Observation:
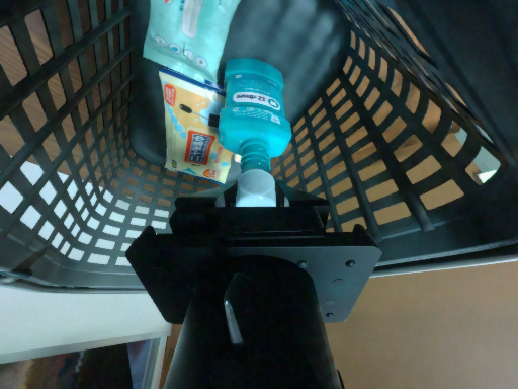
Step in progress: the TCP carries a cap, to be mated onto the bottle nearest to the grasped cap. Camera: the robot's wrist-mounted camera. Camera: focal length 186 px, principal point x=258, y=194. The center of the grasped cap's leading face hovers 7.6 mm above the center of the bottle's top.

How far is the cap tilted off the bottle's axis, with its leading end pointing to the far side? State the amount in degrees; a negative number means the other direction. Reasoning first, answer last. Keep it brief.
If it were straight, the cap would be seen about 56° from end-on
It's seen about 45° from end-on
Its back end leans 56 - 45 = 11° to the near side, so its leading end points to the far side
Answer: +11
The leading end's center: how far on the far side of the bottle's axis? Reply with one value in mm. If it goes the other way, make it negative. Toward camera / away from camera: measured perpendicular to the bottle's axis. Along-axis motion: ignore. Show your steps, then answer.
Leading end at x=255, y=181, bottle at x=255, y=173
Gap along the axis ≈ 7.6 mm
Pushed straight on, it lands at x=255, y=174
Its miss has a component of 1.6 px to the far side
Scale that way ≈ 0.63 px/mm
Offset = 1.6 / 0.63 = 2.5 mm
Answer: +2.5
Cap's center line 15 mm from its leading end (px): x=255, y=193
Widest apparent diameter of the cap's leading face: 33 px
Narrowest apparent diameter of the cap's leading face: 23 px
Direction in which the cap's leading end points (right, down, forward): [-0.01, -0.75, 0.66]
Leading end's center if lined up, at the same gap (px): x=255, y=179
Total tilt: 12°
